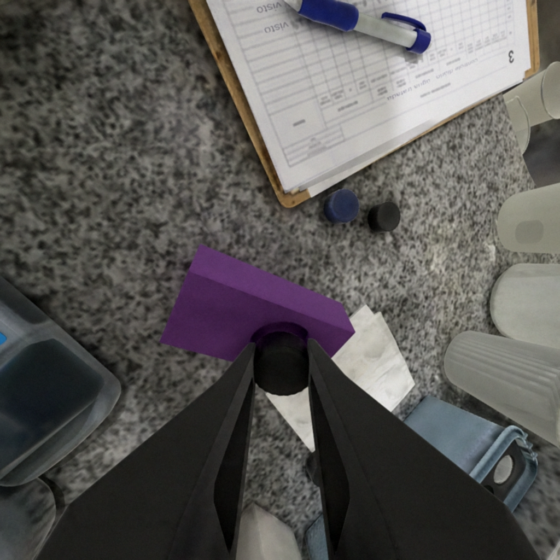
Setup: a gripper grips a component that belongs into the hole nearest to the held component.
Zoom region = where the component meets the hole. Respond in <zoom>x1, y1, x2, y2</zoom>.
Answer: <zoom>220, 260, 340, 380</zoom>
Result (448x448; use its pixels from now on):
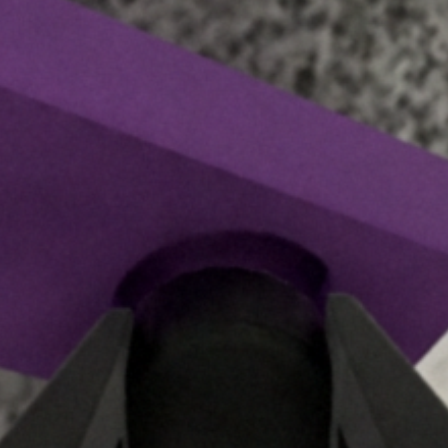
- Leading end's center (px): [228, 352]
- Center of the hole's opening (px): [226, 313]
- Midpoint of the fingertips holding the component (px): [228, 343]
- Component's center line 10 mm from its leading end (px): [229, 405]
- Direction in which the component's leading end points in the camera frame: [0.00, -0.34, 0.94]
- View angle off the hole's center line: 48.3°
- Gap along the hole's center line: 7.7 mm
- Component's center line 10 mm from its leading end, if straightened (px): [237, 420]
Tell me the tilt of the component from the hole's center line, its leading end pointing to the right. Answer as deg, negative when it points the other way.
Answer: 4.1
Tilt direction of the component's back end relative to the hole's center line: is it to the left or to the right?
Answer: Left
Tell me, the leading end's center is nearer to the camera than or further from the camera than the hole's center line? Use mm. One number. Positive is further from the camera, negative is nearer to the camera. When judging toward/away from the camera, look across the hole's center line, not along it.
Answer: -1.6
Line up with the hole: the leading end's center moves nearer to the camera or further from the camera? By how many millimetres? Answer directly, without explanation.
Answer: Further, 1.6 mm
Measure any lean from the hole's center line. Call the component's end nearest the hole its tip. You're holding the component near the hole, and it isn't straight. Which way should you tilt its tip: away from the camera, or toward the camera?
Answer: toward
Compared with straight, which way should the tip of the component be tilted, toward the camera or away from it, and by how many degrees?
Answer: Toward the camera, 14.0°
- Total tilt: 14.6°
